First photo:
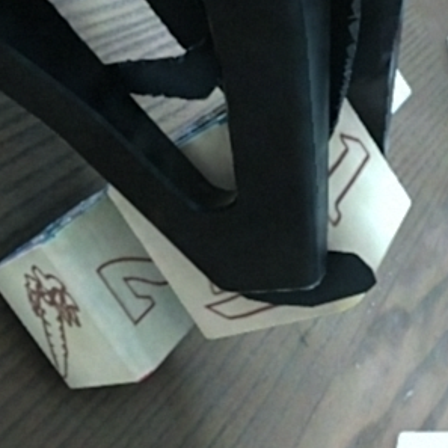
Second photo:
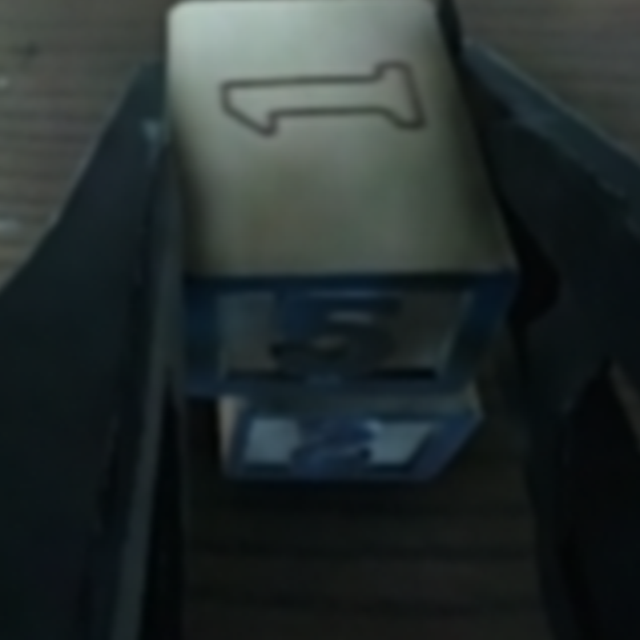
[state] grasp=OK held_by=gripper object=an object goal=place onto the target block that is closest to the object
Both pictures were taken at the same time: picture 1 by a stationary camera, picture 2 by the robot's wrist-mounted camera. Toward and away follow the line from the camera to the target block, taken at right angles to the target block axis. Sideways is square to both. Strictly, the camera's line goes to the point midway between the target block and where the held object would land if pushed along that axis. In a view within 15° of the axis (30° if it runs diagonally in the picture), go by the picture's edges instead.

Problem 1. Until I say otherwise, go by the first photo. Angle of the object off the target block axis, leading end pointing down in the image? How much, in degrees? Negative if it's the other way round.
0
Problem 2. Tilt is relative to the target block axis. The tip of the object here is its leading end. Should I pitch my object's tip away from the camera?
Yes.
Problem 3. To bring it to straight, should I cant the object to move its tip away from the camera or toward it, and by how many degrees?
Tip away from the camera, 4°
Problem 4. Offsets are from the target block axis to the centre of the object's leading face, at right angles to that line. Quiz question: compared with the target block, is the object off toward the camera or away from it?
Away from it
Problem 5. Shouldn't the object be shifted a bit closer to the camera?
Yes
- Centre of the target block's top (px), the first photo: (147, 262)
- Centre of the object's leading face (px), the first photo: (197, 221)
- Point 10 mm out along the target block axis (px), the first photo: (179, 250)
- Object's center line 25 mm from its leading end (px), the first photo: (308, 173)
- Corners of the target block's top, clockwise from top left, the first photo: (46, 237), (146, 161), (231, 283), (147, 379)
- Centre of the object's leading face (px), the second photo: (305, 251)
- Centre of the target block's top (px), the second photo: (340, 275)
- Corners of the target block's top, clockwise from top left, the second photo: (226, 162), (418, 164), (483, 415), (241, 413)
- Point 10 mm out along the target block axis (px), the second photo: (352, 241)
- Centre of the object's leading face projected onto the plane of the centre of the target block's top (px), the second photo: (295, 289)
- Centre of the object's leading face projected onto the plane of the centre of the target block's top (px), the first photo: (161, 236)
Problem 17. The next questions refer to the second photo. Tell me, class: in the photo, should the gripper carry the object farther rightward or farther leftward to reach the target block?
It should carry it farther rightward.
